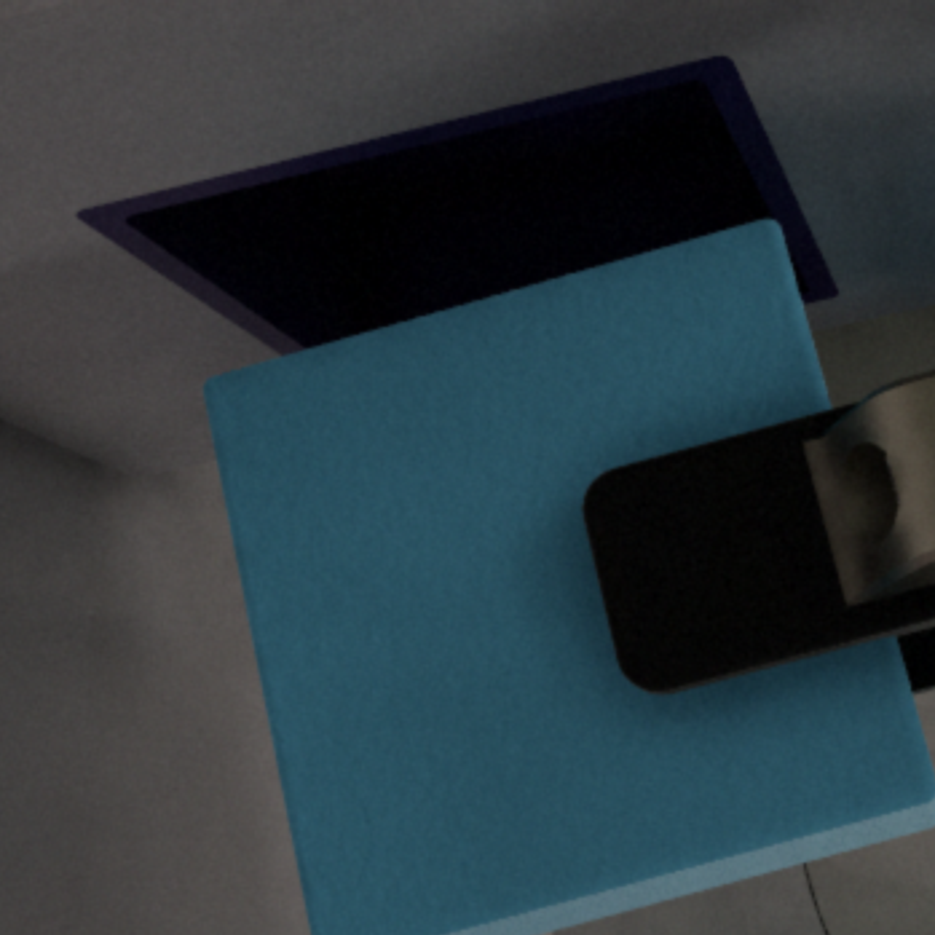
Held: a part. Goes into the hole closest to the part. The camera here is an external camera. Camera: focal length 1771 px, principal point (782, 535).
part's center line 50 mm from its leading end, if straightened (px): (606, 806)

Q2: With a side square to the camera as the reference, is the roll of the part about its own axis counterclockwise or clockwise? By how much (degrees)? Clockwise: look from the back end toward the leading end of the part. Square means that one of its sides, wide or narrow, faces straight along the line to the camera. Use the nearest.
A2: counterclockwise, 8.2°
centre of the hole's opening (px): (506, 260)
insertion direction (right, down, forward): [-0.16, -0.96, 0.24]
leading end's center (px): (549, 379)

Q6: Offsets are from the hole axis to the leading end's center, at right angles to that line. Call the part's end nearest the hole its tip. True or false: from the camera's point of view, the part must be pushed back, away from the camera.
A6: False

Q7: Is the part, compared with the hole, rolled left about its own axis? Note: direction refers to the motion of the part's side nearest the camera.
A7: no

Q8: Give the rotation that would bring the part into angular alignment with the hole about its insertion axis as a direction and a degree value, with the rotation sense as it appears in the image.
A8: anticlockwise 5.3 deg
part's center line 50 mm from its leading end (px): (652, 797)
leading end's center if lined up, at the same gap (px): (521, 373)
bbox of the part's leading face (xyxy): [195, 210, 818, 505]

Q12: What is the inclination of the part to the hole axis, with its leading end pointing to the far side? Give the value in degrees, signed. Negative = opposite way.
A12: -0.5
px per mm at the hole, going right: 8.7
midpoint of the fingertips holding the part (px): (621, 646)

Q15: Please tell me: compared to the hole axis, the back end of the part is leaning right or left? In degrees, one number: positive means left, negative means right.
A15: -5.9

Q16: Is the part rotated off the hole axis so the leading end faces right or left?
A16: left
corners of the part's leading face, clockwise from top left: (195, 376), (776, 210), (818, 382), (381, 505)
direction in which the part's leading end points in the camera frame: [-0.26, -0.94, 0.22]
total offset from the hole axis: 4.4 mm
